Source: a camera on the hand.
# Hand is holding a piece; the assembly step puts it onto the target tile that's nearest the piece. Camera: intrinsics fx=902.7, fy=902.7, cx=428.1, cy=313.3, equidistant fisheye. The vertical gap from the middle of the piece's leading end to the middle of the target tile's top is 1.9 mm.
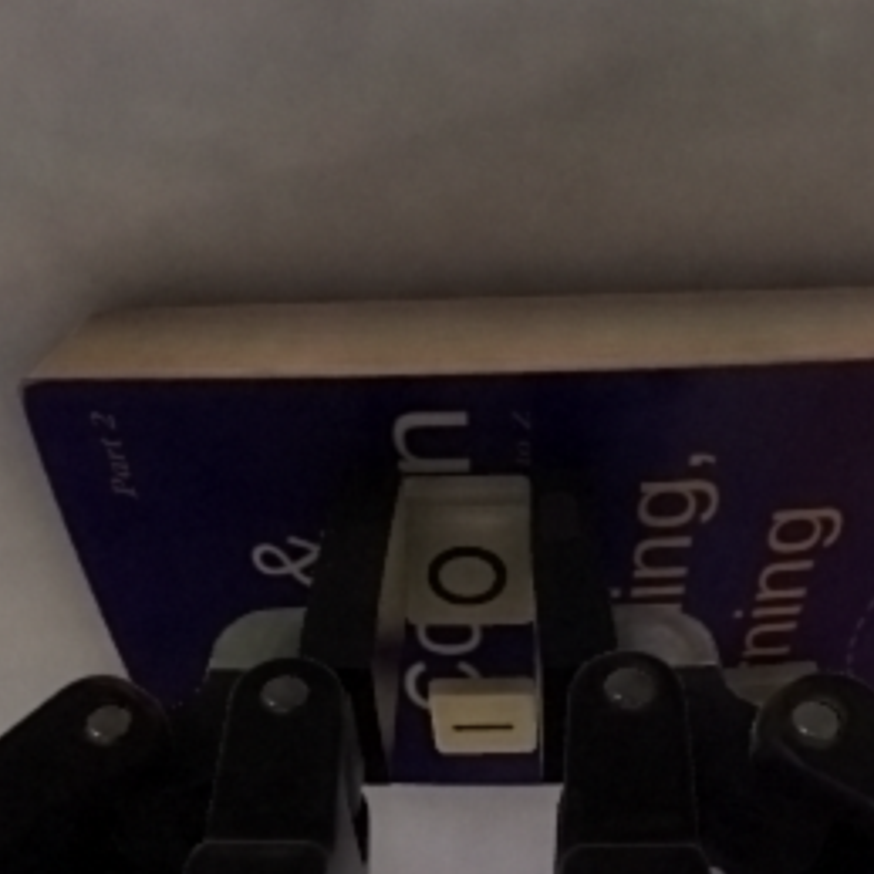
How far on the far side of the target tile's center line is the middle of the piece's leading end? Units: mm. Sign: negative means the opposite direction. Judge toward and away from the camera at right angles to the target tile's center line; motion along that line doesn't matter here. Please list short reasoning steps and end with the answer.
Leading end at (468, 560), target tile at (467, 542)
Gap along the axis ≈ 1.9 mm
Pushed straight on, it lands at (468, 552)
Its miss has a component of 9.5 px to the far side
Scale that way ≈ 4.82 px/mm
Offset = 9.5 / 4.82 = 2.0 mm
So: 2.0
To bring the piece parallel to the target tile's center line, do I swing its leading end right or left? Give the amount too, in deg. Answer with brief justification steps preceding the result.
Leading end at (468, 560)
10 mm back along its center line: (466, 599)
If it were straight, that would be at (466, 608)
The difference has a component of 0.0 px right
At about 7.09 px/mm, that's 0.0 / 7.09 = 0.0 mm
Its tail end leans asin(0.0 / 10) = 0° that way
So: 0°
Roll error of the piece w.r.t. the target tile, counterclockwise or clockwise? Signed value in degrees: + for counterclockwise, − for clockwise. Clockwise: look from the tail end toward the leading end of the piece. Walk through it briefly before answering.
Across its leading end, its midline runs from (404, 561) to (532, 558)
Matched to the target tile, that would run from (404, 561) to (532, 558)
So it's rolled about 0°
So: 0
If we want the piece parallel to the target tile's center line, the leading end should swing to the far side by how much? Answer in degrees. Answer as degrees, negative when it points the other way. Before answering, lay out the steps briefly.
If it were straight, the piece would be seen about 43° from end-on
It's seen about 34° from end-on
Its tail end leans 43 - 34 = 9° to the near side, so its leading end points to the far side
So: -9
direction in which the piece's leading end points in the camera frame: [0.07, -0.31, 0.95]
